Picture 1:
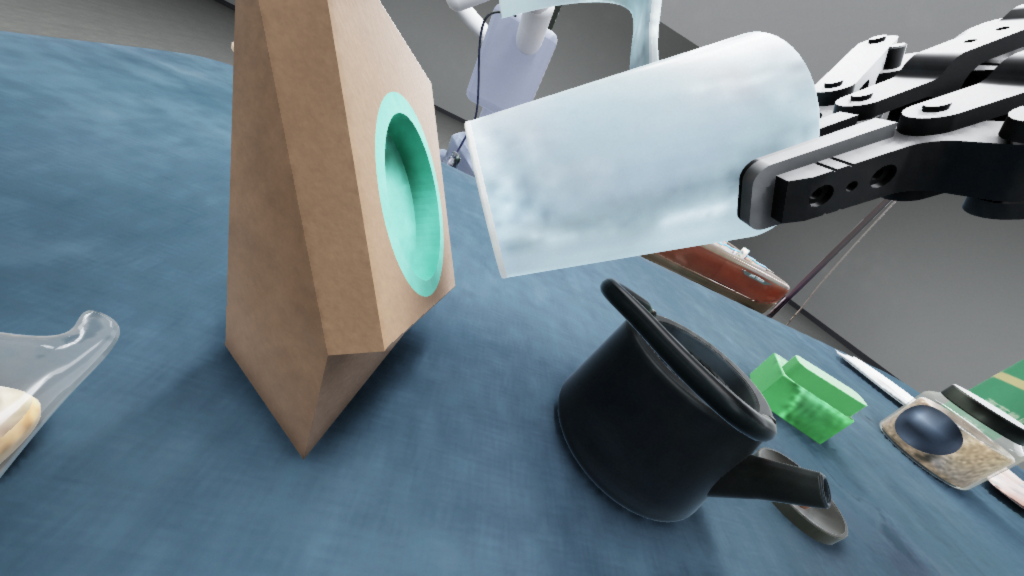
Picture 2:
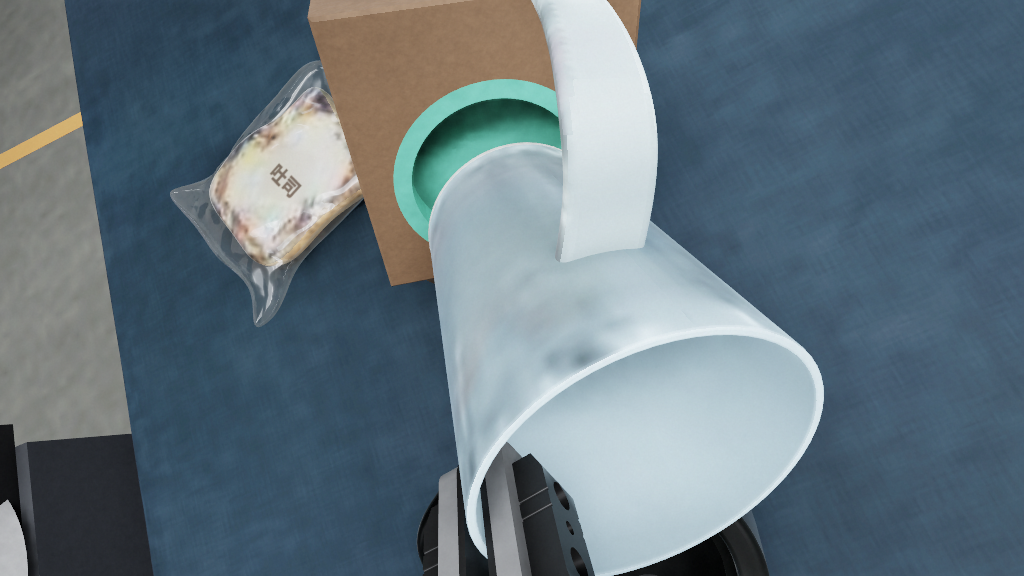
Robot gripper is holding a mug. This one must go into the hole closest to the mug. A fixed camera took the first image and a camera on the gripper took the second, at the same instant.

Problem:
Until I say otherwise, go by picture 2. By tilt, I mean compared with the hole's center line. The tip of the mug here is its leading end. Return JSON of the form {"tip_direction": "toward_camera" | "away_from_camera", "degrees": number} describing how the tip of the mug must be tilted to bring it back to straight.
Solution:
{"tip_direction": "toward_camera", "degrees": 7}
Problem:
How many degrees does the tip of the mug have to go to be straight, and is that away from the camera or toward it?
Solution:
7°, toward the camera
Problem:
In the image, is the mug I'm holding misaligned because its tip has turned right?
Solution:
No
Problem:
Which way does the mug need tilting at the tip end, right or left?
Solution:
Right
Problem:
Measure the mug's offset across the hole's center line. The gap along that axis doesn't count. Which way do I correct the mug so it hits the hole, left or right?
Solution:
left
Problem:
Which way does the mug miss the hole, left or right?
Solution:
right
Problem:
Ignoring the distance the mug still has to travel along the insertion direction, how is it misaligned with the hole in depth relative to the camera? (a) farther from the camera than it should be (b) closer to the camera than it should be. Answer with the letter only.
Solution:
a
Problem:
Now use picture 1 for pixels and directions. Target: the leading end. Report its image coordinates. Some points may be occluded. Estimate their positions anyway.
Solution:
(484, 205)
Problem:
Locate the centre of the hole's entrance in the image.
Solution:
(418, 201)
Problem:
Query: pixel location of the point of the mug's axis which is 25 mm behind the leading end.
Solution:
(543, 191)
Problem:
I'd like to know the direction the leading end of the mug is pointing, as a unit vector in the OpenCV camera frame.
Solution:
[-0.97, 0.23, 0.00]
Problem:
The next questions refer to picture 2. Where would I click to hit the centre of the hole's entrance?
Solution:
(497, 179)
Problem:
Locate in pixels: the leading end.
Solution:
(517, 228)
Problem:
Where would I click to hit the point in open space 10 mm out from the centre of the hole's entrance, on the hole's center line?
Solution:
(502, 194)
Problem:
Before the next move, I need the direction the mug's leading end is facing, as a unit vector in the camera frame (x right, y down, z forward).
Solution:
[-0.25, -0.56, 0.79]
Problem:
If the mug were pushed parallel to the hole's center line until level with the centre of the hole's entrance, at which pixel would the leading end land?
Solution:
(502, 186)
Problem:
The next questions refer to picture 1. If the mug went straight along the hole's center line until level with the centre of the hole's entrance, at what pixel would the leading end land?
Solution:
(421, 210)
